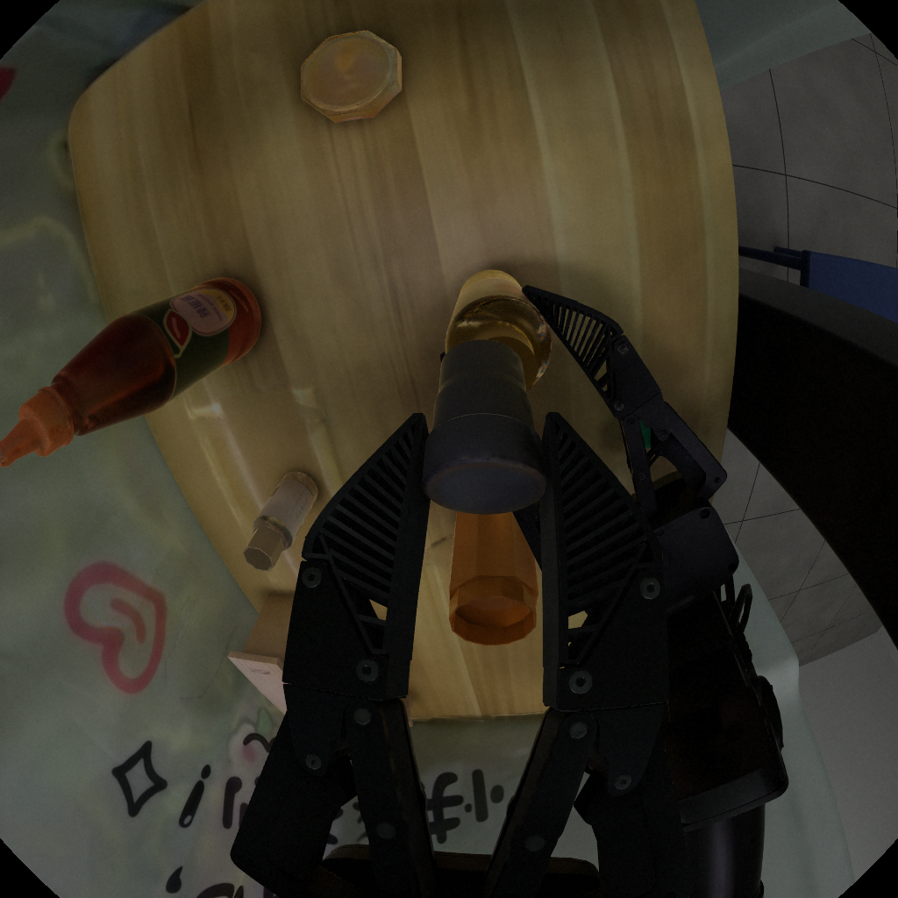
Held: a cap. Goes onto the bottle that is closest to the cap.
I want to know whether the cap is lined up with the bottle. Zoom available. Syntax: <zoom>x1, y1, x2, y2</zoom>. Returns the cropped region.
<zoom>400, 300, 650, 550</zoom>
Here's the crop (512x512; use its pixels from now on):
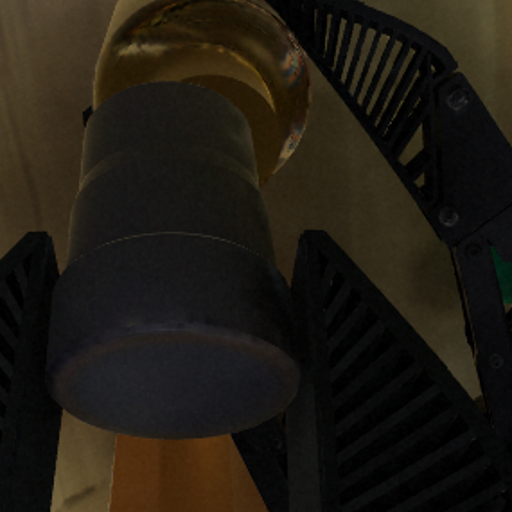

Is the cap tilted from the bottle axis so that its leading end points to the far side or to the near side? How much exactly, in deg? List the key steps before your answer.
If it were straight, the cap would be seen about 19° from end-on
It's seen about 47° from end-on
Its tail end leans 47 - 19 = 28° to the far side, so its leading end points to the near side
Answer: 28° to the near side

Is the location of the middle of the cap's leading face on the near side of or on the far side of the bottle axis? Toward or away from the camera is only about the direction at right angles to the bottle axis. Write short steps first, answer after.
Leading end at [168, 140], bottle at [208, 143]
Gap along the axis ≈ 10.3 mm
Pushed straight on, it lands at [168, 120]
Its miss has a component of 25.5 px to the near side
Scale that way ≈ 5.52 px/mm
Offset = 25.5 / 5.52 = 4.6 mm
Answer: near side

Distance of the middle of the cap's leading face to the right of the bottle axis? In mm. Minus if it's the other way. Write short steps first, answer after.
Leading end at [168, 140], bottle at [208, 143]
Gap along the axis ≈ 10.3 mm
Pushed straight on, it lands at [168, 120]
Its miss has a component of 39.1 px left
Scale that way ≈ 5.85 px/mm
Offset = 39.1 / 5.85 = 6.7 mm
Answer: -6.7
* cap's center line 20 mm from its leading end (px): [169, 241]
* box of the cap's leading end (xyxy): [84, 79, 251, 193]
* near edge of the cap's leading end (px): [160, 78]
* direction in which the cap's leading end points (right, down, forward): [0.04, -0.85, 0.53]
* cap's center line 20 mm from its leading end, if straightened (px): [168, 188]
